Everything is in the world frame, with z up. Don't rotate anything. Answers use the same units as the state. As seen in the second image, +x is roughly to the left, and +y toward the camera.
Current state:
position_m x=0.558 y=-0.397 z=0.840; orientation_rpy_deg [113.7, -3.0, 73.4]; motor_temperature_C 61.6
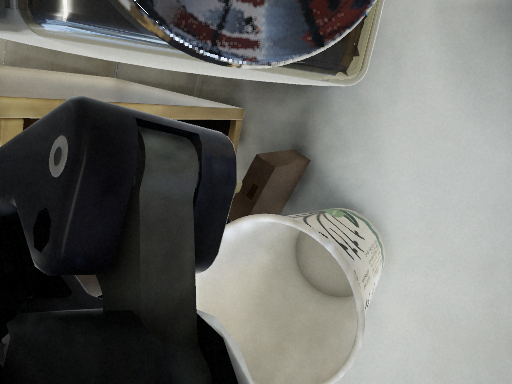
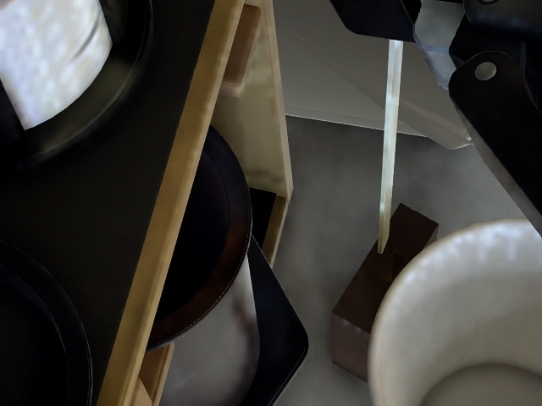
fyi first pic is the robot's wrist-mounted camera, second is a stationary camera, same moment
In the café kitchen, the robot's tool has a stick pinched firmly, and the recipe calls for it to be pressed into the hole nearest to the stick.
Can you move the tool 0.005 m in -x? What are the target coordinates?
x=0.553 y=-0.397 z=0.840
